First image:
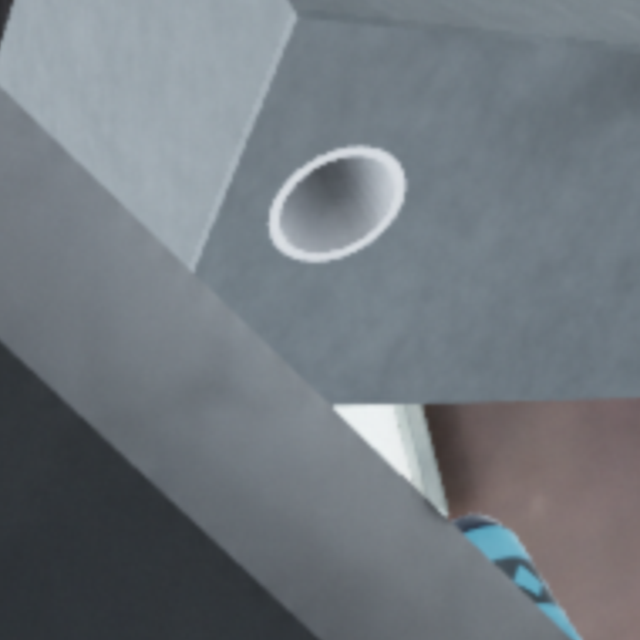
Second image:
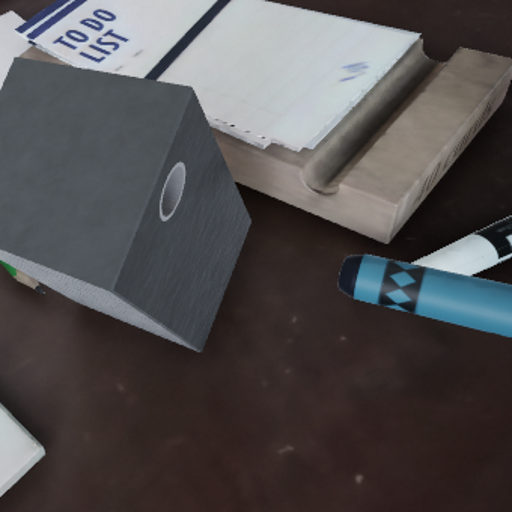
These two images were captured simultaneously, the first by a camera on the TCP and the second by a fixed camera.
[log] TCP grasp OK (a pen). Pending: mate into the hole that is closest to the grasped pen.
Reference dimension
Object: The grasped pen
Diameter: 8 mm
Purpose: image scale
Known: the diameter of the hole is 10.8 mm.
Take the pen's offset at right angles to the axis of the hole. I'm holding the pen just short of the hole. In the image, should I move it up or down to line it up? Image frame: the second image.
up
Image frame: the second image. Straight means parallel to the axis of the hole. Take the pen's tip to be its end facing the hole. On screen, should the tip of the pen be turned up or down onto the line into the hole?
up
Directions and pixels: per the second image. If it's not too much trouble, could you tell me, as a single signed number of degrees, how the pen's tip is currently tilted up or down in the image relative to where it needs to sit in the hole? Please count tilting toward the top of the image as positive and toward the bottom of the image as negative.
-4°
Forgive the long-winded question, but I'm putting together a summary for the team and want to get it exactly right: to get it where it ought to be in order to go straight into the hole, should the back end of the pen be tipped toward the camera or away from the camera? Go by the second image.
Away
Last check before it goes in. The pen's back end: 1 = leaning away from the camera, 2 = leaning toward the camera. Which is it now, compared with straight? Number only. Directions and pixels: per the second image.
2
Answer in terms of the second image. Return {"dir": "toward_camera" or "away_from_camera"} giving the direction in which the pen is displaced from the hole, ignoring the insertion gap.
{"dir": "toward_camera"}
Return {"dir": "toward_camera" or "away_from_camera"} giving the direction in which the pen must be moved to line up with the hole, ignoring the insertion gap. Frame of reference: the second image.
{"dir": "away_from_camera"}
